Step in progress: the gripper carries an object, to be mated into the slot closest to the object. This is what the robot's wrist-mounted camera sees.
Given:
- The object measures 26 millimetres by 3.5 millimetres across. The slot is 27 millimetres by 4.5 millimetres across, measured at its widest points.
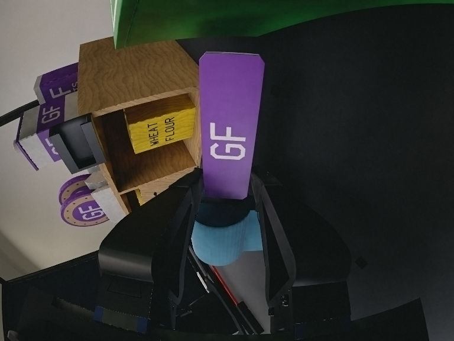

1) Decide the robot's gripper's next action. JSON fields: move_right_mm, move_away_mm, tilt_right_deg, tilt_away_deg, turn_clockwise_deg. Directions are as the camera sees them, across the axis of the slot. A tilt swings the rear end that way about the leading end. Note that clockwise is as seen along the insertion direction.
{"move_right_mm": -4.7, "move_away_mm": 2.8, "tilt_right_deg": -1, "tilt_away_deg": 3, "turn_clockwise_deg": 0}
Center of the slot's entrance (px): (218, 200)
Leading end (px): (225, 196)
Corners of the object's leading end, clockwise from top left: (207, 193), (244, 195), (244, 199), (206, 197)
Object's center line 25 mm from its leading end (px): (227, 166)
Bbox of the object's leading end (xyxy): [206, 193, 244, 199]
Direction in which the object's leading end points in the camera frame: [-0.04, 0.74, 0.67]
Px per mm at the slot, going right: 1.5
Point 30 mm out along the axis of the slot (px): (218, 164)
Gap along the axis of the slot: 7.0 mm
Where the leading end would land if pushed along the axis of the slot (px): (225, 204)
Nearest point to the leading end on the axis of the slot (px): (218, 193)
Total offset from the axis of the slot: 5.5 mm
